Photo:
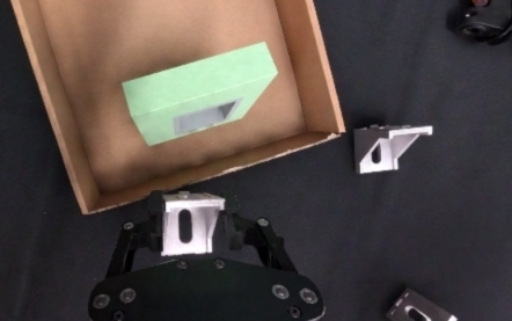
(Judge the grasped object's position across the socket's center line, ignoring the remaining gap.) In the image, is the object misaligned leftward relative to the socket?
Yes
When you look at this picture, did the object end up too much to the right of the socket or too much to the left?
left
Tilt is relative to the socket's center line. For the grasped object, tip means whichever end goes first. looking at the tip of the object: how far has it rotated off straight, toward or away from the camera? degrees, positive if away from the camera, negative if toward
-4°
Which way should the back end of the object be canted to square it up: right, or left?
It should be canted right.
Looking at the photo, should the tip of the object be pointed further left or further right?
It should be pointed further left.
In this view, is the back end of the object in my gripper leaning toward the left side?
Yes
